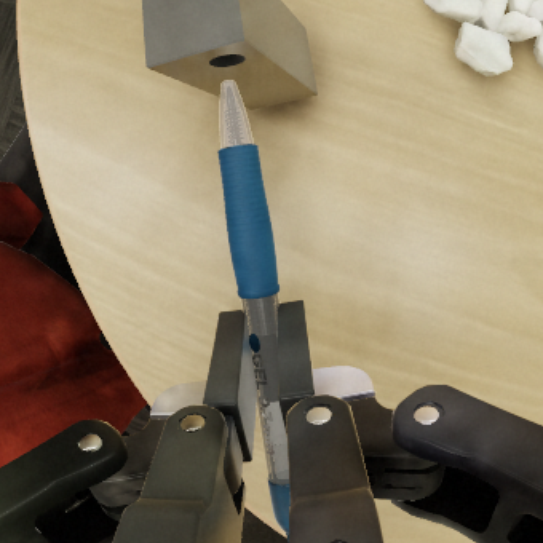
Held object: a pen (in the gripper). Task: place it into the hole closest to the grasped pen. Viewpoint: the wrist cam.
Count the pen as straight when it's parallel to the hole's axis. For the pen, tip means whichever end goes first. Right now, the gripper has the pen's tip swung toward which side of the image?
Left

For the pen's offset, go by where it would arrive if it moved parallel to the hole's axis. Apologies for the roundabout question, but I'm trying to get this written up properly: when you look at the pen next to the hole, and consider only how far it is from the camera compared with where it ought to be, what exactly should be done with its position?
Move it closer to the camera
